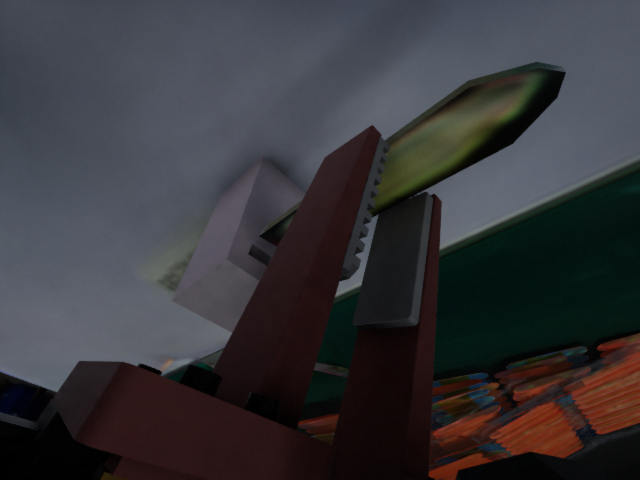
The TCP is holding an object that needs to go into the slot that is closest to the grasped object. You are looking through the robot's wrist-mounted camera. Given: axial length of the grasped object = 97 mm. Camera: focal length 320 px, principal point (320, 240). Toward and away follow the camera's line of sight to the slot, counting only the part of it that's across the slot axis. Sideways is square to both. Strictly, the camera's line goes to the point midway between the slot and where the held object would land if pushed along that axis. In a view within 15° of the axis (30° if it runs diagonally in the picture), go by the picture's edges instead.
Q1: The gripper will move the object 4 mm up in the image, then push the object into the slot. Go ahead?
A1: Not yet. That move goes the wrong way. Swing the object's tail end 2 deg up in the image and 10 deg farther from the camera, pivoting on its leading end. Shift the object 4 mm down in the image. Then slide it straight in.
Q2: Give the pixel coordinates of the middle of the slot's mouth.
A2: (269, 262)
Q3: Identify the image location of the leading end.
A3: (278, 244)
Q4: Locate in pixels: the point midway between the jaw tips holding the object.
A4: (382, 182)
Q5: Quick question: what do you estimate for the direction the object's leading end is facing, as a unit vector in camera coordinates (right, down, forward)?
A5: [-0.68, 0.39, 0.62]
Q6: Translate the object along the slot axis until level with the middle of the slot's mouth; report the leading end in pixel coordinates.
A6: (264, 254)
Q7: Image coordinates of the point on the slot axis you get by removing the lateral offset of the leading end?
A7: (283, 252)
